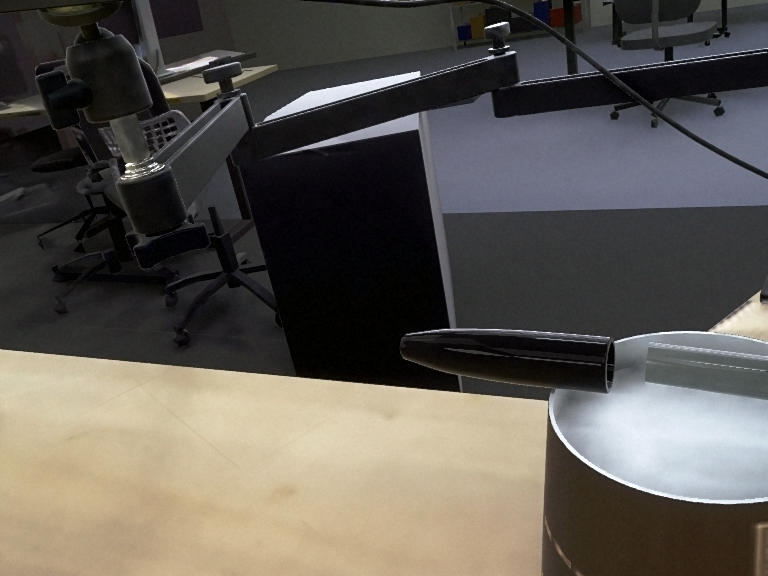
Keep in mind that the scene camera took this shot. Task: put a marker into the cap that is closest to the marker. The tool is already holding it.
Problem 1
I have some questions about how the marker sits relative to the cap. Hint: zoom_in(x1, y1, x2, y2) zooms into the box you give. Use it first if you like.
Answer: zoom_in(518, 260, 768, 510)
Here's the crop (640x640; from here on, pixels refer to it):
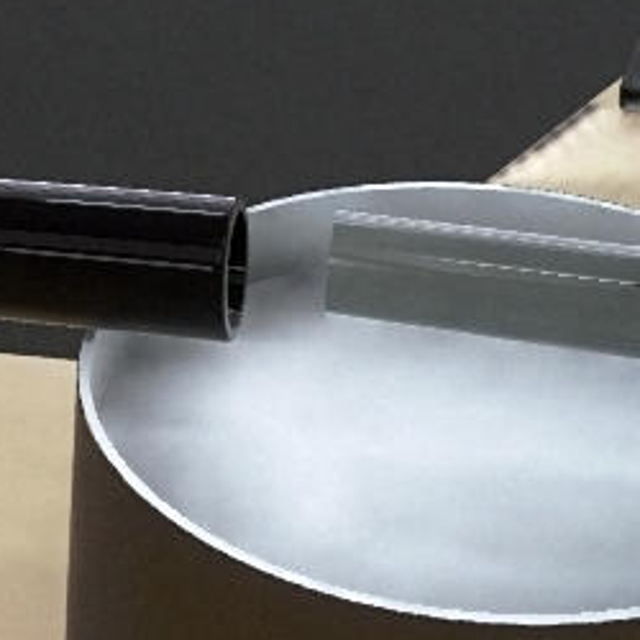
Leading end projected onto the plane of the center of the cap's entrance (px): [236, 252]
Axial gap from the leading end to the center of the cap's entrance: 8 mm
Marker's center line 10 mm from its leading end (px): [460, 278]
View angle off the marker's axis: 87 degrees
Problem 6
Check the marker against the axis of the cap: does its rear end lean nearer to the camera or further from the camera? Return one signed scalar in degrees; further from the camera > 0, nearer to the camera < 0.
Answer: 3
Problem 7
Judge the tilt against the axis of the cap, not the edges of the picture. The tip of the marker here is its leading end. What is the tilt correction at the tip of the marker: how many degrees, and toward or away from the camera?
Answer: 3° away from the camera
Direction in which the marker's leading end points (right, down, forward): [-0.91, -0.10, 0.41]
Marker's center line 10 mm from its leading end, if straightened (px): [461, 272]
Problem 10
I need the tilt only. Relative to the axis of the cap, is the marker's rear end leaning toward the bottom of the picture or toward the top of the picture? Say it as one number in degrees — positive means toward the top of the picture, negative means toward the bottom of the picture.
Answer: -3
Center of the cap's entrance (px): [237, 269]
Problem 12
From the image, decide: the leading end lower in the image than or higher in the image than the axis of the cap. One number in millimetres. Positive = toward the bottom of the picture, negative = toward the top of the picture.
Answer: -1
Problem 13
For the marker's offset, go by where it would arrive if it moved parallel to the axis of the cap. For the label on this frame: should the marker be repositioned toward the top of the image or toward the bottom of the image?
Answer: Bottom
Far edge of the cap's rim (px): [246, 270]
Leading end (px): [331, 260]
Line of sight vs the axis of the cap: 81 degrees
